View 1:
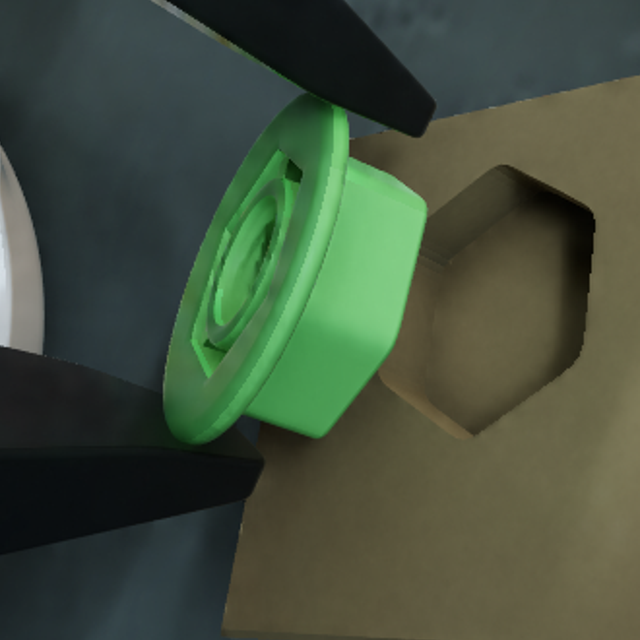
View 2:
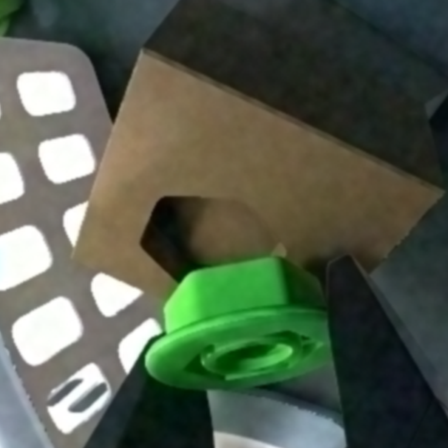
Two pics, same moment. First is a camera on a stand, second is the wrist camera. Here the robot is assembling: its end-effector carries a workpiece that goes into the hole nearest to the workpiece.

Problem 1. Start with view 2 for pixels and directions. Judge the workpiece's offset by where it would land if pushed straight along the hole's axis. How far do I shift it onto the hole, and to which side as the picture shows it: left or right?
7.3 mm to the left

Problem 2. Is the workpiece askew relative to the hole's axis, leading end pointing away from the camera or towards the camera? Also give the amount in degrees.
towards, 11°

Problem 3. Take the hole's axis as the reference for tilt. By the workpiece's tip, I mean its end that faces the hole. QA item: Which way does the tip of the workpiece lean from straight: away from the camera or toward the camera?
The tip leans 11° toward the camera.

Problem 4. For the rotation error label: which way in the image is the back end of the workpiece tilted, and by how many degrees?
Right, 20°

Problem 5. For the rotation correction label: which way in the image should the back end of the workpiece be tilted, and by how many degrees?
Left, 20°

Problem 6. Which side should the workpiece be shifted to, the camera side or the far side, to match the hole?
The far side, 1.8 mm.

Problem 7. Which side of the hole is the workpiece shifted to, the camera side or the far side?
The camera side, 1.8 mm.
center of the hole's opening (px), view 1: (482, 296)
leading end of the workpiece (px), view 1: (358, 303)
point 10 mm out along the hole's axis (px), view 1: (417, 262)
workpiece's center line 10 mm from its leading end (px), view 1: (263, 266)
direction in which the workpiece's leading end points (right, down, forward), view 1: [0.85, 0.39, 0.36]
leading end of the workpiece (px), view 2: (241, 293)
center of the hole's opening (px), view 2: (210, 248)
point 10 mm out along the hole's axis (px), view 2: (199, 288)
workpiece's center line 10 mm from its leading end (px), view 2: (251, 347)
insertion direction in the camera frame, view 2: [0.14, -0.54, 0.83]
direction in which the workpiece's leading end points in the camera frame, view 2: [-0.17, -0.72, 0.67]
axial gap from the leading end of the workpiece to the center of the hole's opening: 10.3 mm
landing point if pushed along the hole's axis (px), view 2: (249, 251)
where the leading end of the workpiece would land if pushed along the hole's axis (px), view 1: (426, 335)
